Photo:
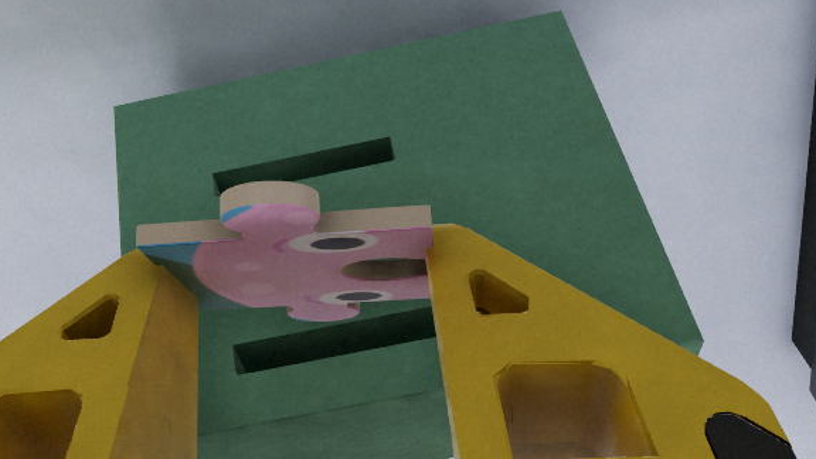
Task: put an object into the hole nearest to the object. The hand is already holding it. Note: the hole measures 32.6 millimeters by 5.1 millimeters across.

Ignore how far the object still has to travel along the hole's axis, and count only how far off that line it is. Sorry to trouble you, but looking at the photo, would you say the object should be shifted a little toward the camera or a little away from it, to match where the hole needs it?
away

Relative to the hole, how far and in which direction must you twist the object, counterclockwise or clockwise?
Twist it 8.6° counterclockwise.

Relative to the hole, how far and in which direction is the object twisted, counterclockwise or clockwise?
It's twisted 8.6° clockwise.

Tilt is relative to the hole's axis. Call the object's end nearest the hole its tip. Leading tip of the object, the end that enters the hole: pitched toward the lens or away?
Away

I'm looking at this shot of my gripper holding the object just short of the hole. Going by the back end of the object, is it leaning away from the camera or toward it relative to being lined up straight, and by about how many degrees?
Toward the camera, 11.5°
